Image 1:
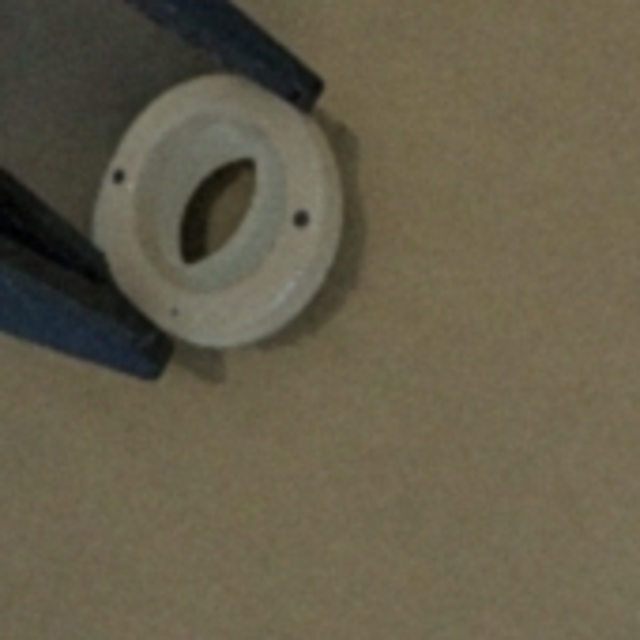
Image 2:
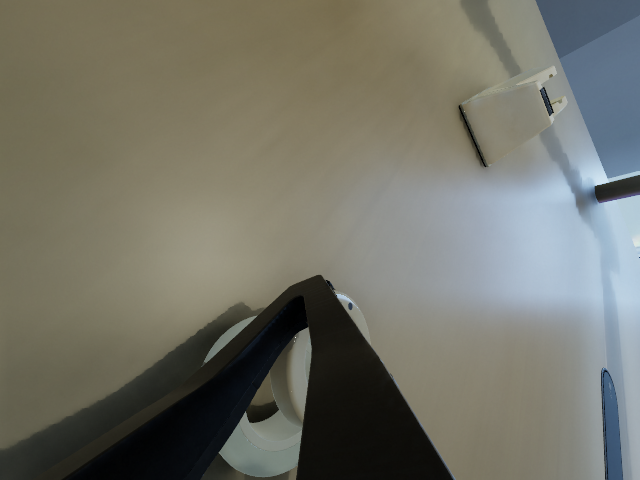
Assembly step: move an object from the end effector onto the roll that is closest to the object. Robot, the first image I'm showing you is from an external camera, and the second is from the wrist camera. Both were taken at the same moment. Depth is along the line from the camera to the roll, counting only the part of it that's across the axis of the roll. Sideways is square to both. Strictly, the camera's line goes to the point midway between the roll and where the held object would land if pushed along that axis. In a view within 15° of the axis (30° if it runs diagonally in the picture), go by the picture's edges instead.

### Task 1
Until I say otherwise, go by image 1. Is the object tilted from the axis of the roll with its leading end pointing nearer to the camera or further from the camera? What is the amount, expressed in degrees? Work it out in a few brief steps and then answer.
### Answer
Leading end at [228, 204]
10 mm back along its center line: [197, 194]
If it were straight, that would be at [196, 180]
The difference has a component of 7.8 px nearer to the camera
At about 5.23 px/mm, that's 7.8 / 5.23 = 1.5 mm
Its rear end leans asin(1.5 / 10) = 9° that way, so its leading end points further from the camera
Final answer: Further, 9°

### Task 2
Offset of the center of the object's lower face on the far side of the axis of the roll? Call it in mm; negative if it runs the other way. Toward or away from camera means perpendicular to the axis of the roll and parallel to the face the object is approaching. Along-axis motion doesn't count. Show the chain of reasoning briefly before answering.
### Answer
Image 1: leading end at [228, 204], roll at [190, 189]
Image 2: leading end at [316, 355], roll at [286, 390]
Let g be the gap along the axis, d the offset away from image 1's camera, and s the offset downward in image 1
s ≈ -1.6 mm
In image 1 it looks -6.3 mm out along the axis: 0.63 g + 0.77 d + 0.01 s = -6.3
In image 2 it looks -12.3 mm across the axis (down is positive): 0.95 d + 0.32 s = -12.3
Solving: g = 5.2 mm, d = -12.4 mm
Final answer: -12.4
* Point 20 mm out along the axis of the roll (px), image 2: [327, 408]
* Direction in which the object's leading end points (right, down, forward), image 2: [-0.76, 0.16, 0.64]
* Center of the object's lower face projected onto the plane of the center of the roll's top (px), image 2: [307, 353]
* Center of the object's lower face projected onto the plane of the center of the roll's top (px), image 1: [243, 216]
